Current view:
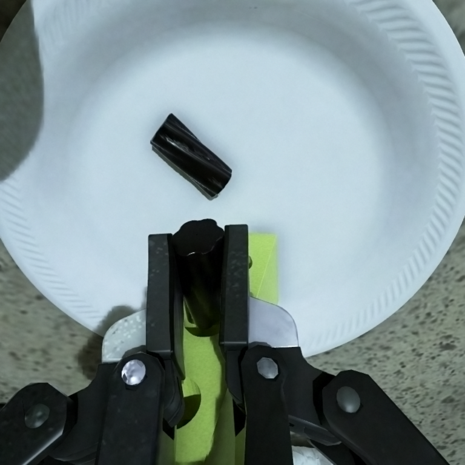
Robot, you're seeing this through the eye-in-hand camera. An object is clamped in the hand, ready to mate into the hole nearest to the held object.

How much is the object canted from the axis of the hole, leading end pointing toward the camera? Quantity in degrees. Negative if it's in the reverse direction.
-13
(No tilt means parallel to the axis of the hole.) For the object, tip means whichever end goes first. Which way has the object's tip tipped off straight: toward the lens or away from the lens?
Away from the lens, by 13°.
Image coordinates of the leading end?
x=208, y=312
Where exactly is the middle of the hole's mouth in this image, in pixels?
x=208, y=318
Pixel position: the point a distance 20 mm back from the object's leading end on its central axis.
x=202, y=279
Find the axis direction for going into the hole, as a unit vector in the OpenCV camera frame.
[0.09, 0.85, 0.53]
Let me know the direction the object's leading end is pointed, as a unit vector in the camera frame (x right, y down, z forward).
[0.05, 0.71, 0.70]
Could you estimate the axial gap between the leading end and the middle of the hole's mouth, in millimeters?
3
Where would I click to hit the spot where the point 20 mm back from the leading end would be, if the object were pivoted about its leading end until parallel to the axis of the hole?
x=201, y=270
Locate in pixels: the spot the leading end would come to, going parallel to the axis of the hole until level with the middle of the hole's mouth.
x=209, y=317
